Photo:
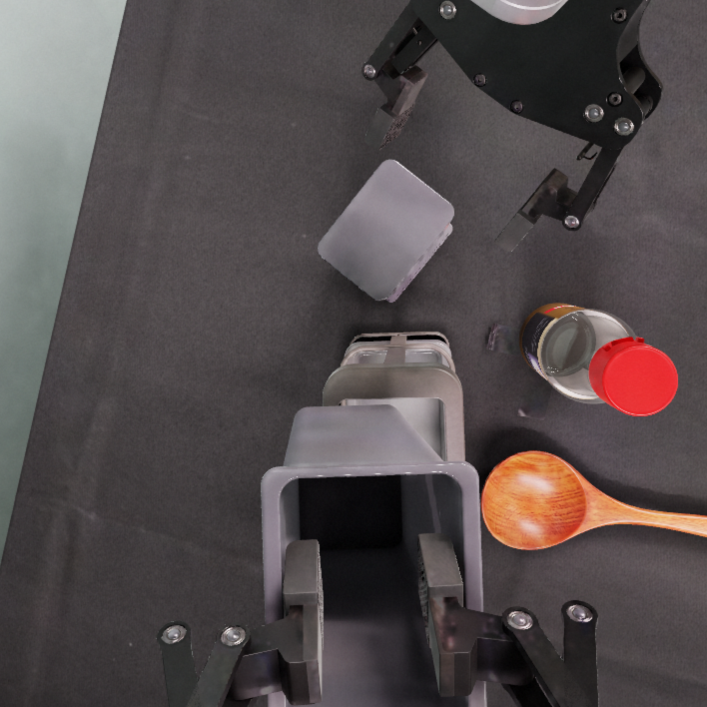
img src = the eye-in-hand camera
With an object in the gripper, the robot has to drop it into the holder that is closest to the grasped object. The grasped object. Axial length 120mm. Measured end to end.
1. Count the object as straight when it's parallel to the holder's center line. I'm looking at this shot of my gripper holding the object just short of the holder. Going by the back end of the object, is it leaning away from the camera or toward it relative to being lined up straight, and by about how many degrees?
Toward the camera, 4.5°

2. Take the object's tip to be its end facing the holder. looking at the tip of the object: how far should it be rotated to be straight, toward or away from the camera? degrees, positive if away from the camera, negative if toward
-4.5°

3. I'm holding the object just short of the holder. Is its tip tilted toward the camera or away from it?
Away from the camera.

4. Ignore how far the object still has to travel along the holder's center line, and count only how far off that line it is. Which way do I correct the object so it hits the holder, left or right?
right

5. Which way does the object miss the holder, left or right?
left

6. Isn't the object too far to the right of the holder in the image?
No

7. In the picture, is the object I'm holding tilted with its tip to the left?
Yes

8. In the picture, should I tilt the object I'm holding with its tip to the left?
No
